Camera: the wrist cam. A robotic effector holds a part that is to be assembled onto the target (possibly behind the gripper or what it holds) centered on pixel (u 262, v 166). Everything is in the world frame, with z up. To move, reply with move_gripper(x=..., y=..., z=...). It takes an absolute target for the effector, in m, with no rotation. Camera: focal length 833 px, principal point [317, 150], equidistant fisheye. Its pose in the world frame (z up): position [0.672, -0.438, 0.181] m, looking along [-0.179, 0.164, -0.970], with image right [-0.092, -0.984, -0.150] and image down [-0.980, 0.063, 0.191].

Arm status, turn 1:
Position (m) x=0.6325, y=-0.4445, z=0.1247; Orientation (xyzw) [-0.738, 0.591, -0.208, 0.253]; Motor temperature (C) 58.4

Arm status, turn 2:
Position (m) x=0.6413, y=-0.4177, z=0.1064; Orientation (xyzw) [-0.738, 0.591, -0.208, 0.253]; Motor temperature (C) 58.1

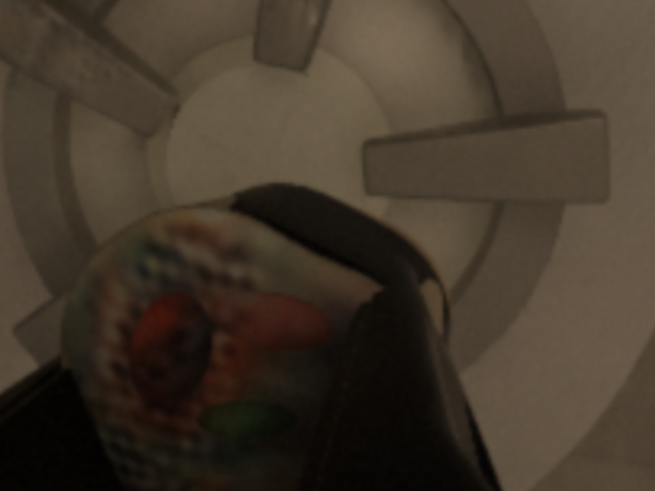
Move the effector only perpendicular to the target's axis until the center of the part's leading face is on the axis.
move_gripper(x=0.6427, y=-0.3944, z=0.1064)
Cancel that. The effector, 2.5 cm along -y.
move_gripper(x=0.6413, y=-0.4427, z=0.1064)
